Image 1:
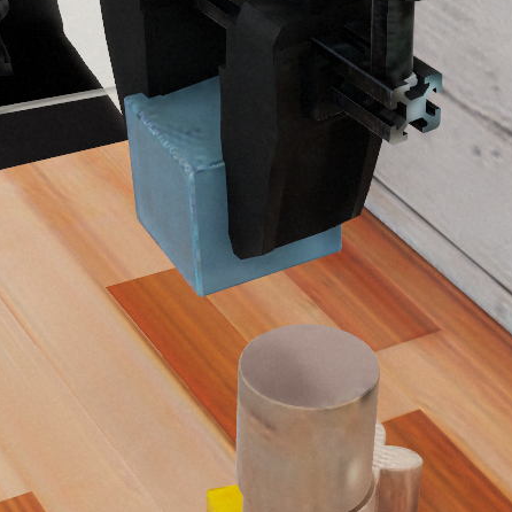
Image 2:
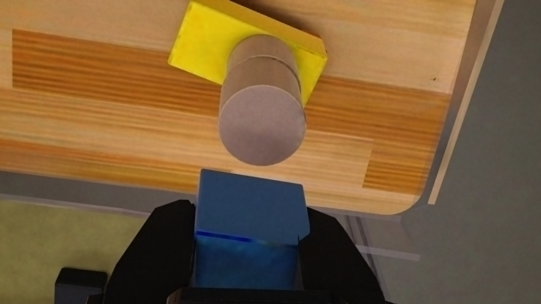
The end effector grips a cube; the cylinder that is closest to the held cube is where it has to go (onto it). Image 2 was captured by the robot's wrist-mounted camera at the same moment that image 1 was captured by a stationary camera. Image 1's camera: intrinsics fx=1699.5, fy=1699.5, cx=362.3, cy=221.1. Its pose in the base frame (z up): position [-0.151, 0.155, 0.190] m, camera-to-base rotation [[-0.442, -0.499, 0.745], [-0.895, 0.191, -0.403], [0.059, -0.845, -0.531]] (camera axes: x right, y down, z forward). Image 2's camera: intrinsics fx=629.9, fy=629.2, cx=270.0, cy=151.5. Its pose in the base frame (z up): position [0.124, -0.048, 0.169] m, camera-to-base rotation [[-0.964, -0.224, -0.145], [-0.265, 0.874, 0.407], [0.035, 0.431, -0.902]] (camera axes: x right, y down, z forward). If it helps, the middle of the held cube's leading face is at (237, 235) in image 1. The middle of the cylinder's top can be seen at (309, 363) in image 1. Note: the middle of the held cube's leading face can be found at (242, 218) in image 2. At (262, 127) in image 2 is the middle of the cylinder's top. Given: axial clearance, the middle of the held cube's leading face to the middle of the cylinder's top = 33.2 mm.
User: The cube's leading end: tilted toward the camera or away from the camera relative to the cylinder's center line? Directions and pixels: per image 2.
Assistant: Toward
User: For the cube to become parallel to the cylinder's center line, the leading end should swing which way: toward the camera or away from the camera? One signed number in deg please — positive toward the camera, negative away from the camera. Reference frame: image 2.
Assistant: -5
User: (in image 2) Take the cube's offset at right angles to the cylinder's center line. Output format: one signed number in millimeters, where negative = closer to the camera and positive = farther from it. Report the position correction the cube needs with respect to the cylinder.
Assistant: -14.2
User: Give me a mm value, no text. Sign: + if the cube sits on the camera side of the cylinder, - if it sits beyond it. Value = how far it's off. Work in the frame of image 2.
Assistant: -14.2
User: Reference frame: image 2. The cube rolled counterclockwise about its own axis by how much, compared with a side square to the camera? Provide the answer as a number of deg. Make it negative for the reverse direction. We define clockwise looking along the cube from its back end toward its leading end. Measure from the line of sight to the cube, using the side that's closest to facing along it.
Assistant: -11
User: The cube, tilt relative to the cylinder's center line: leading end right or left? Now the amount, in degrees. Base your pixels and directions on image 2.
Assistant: 0°
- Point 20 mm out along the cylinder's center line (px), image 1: (313, 283)
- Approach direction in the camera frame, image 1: [-0.06, 0.85, 0.53]
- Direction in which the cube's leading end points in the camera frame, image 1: [0.00, 0.81, 0.58]
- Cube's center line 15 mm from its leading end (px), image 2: (242, 251)
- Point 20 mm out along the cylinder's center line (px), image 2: (263, 153)
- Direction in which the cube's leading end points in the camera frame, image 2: [-0.04, -0.51, 0.86]
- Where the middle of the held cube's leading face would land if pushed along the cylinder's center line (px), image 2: (242, 166)
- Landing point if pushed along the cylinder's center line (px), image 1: (234, 373)
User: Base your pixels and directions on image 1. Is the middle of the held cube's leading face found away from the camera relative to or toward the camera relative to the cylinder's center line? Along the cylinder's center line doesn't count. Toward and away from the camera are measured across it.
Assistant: Toward
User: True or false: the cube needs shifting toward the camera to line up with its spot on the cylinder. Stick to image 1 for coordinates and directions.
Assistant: False
